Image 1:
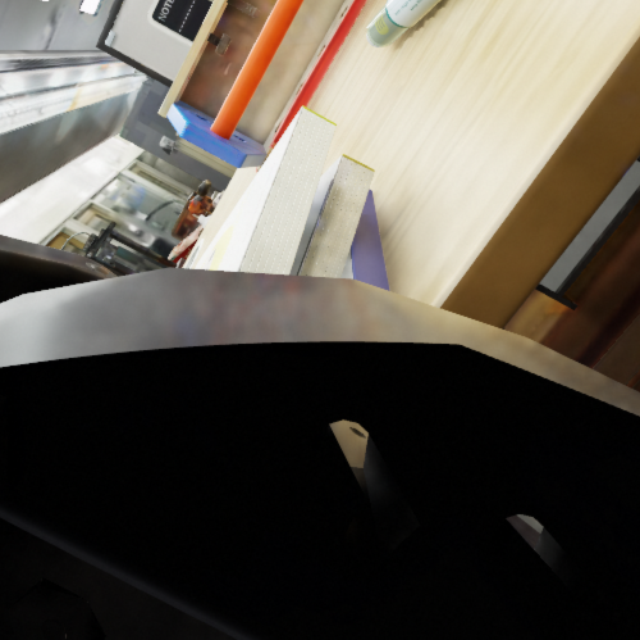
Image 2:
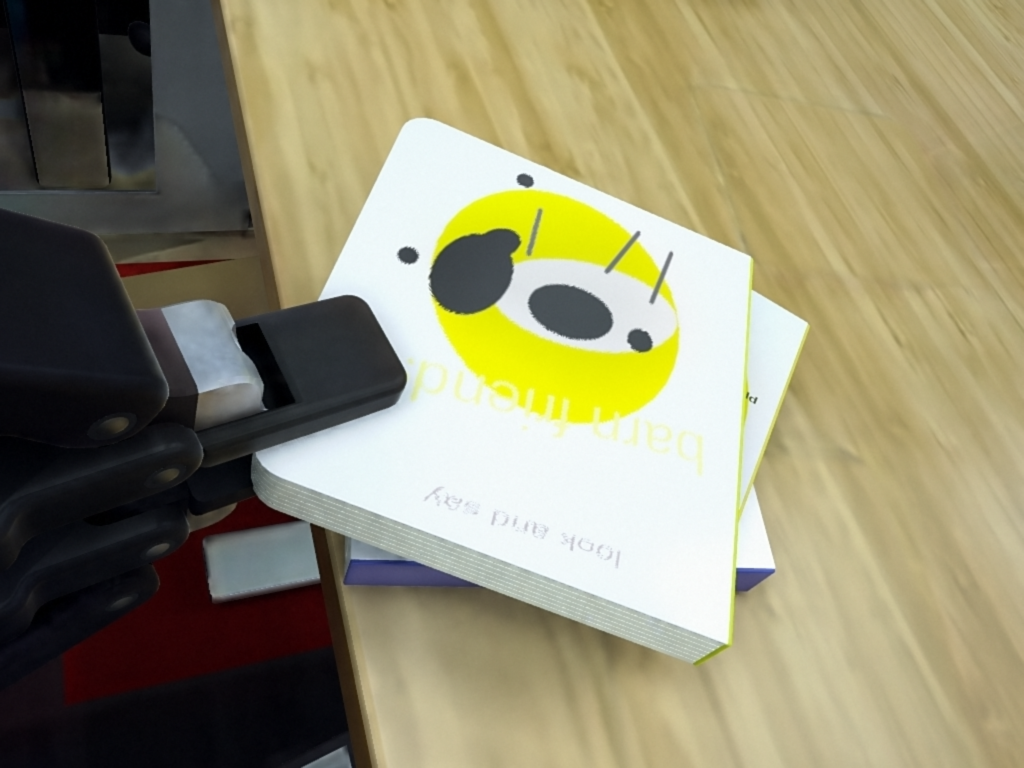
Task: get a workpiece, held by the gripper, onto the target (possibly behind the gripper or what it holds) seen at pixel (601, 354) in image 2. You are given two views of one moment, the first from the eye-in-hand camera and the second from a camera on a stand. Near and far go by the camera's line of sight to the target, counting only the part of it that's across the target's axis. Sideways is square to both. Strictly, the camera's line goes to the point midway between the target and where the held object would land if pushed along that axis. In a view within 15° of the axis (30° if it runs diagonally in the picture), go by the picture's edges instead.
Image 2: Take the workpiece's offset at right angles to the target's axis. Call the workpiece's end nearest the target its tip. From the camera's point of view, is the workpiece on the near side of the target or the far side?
The near side.

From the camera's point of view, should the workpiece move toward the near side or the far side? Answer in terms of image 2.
Toward the far side.

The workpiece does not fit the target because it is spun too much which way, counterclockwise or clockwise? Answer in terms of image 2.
counterclockwise

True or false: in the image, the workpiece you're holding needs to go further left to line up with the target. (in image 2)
False

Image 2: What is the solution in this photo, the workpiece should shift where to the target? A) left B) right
B

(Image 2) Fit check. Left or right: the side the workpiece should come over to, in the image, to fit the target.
Right
